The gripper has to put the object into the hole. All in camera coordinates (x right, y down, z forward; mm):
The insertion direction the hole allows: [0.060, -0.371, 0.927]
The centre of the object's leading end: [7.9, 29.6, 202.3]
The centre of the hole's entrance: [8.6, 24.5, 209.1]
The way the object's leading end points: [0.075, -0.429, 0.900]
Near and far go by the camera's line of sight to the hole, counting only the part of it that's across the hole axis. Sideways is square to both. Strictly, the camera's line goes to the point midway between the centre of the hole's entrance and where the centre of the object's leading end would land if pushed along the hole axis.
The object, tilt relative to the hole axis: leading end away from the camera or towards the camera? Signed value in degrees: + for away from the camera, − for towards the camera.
-4

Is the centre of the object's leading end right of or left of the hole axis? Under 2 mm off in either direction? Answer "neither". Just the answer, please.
neither

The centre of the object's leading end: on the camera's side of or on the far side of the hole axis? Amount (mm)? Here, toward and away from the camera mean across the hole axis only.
Far side, 2.1 mm

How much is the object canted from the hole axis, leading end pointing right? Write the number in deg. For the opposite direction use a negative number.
1
